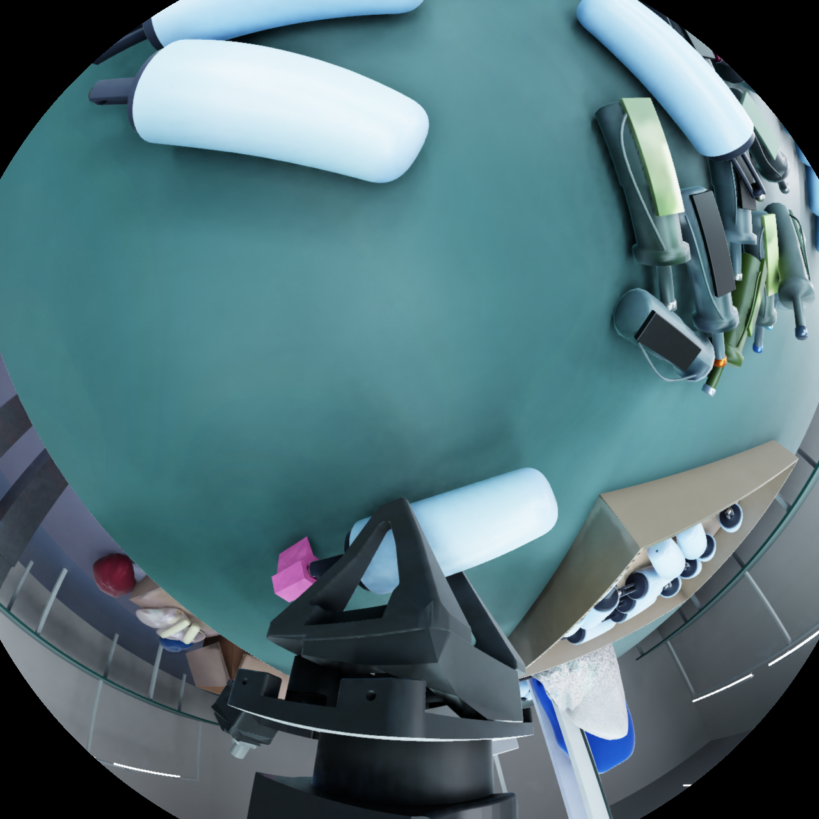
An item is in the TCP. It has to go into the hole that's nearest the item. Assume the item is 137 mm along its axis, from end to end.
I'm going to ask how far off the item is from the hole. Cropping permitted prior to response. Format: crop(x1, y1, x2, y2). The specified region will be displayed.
crop(260, 500, 360, 600)
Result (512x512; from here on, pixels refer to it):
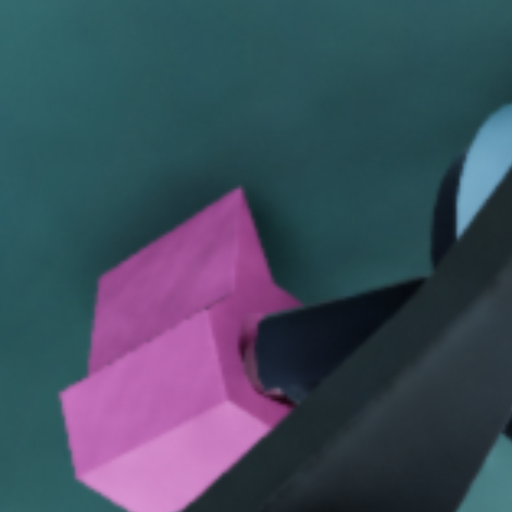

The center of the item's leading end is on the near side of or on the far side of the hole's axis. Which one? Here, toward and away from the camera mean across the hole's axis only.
Near side

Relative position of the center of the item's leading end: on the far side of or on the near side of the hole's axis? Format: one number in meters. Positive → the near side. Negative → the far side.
0.005

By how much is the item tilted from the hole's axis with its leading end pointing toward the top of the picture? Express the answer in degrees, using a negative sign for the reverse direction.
12.0

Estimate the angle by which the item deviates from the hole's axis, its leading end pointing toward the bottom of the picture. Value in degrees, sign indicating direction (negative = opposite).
-12.0

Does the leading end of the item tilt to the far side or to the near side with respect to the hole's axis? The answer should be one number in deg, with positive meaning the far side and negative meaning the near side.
-1.8

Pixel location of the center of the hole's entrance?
(281, 360)

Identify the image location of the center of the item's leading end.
(252, 369)

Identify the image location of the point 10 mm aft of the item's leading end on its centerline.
(317, 355)

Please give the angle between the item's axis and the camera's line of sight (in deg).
48.4

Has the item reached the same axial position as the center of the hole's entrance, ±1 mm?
Yes

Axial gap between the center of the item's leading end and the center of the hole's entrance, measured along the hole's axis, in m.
0.000 m

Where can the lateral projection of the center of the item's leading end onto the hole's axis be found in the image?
(283, 359)

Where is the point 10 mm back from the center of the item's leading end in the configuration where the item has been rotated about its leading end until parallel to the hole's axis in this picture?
(307, 339)

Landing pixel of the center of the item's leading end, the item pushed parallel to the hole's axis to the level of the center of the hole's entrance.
(250, 370)
